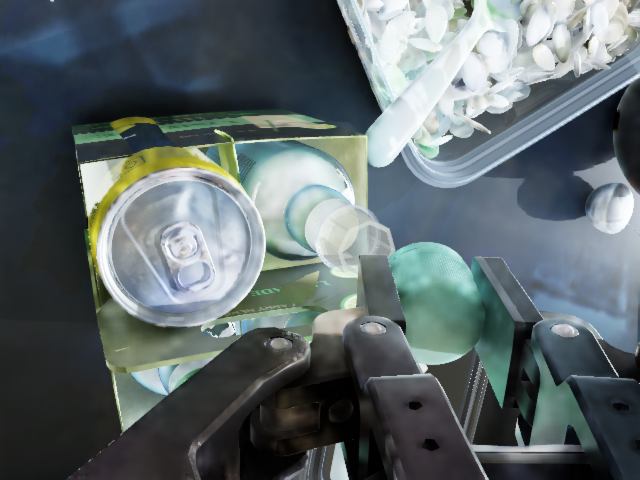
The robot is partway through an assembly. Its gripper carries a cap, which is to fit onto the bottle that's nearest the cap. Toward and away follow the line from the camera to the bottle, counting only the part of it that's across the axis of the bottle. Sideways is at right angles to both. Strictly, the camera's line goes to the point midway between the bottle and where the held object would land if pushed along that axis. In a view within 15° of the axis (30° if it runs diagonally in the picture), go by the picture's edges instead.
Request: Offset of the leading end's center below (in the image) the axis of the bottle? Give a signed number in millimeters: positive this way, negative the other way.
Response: -1.4
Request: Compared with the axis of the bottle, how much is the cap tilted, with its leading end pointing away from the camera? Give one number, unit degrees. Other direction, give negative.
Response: +12
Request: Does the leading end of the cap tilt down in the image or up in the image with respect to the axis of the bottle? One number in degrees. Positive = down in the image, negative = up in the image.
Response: -19
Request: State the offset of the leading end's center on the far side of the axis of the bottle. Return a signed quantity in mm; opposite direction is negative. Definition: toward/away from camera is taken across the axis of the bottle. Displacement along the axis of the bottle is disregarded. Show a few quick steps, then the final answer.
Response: Leading end at (422, 282), bottle at (367, 251)
Gap along the axis ≈ 38.4 mm
Pushed straight on, it lands at (363, 243)
Its miss has a component of 6.8 px towards the camera
Scale that way ≈ 2.65 px/mm
Offset = 6.8 / 2.65 = 2.6 mm
Answer: -2.6
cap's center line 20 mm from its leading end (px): (435, 322)
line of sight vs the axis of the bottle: 31 degrees
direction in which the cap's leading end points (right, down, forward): [-0.01, -0.42, 0.91]
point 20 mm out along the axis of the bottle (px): (395, 270)
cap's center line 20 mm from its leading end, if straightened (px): (463, 310)
